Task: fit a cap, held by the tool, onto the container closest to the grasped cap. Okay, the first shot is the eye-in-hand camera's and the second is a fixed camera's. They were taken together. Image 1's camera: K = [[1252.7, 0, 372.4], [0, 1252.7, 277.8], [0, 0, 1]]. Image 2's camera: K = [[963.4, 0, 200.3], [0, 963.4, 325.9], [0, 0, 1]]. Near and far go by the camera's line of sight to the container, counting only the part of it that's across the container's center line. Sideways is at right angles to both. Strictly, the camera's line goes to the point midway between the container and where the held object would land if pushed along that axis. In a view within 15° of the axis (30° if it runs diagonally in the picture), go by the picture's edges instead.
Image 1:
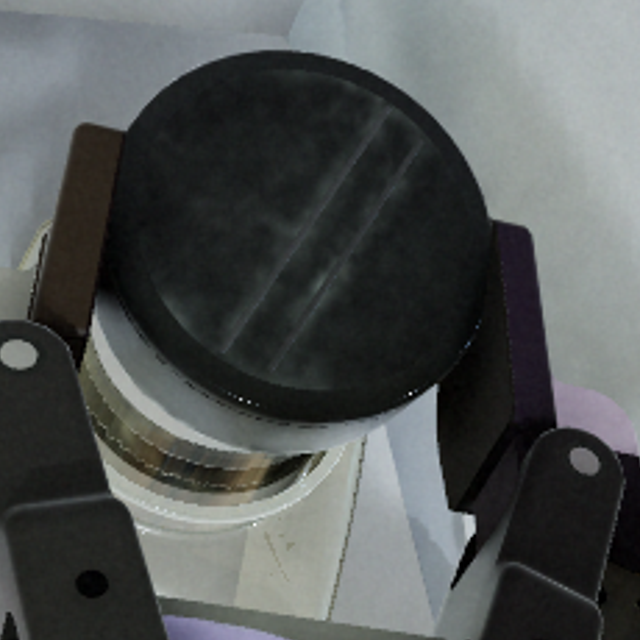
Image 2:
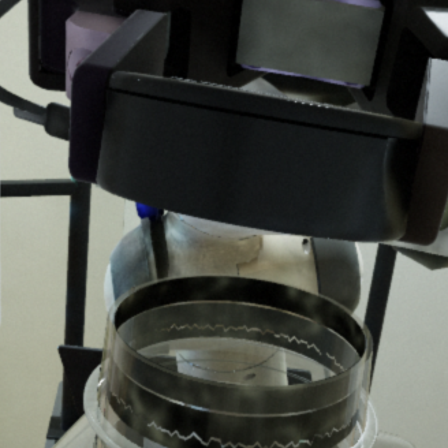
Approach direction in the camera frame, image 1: [-0.36, 0.53, 0.77]
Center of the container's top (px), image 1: (230, 322)
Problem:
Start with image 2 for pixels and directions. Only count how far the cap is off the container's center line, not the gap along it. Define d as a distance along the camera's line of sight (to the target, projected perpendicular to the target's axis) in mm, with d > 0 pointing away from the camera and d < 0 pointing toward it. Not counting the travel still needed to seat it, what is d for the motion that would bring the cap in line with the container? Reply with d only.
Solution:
-3.8
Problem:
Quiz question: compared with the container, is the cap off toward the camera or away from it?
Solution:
Away from it
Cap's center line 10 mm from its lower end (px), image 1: (292, 249)
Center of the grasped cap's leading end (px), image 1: (275, 274)
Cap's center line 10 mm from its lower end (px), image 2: (259, 151)
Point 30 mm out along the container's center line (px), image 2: (258, 165)
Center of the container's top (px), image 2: (240, 324)
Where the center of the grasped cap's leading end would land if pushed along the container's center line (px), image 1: (235, 343)
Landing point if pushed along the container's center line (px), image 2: (237, 315)
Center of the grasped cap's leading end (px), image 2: (249, 207)
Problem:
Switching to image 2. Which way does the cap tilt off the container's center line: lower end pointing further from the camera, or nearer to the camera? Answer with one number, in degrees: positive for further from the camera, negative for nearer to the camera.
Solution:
-12
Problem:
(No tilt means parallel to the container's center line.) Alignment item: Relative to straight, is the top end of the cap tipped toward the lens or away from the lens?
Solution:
The top end is tipped 12° away from the lens.
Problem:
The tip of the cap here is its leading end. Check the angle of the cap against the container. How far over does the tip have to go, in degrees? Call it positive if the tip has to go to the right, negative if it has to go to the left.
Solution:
+4°
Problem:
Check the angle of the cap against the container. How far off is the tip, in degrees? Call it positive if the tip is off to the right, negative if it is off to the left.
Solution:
-4°
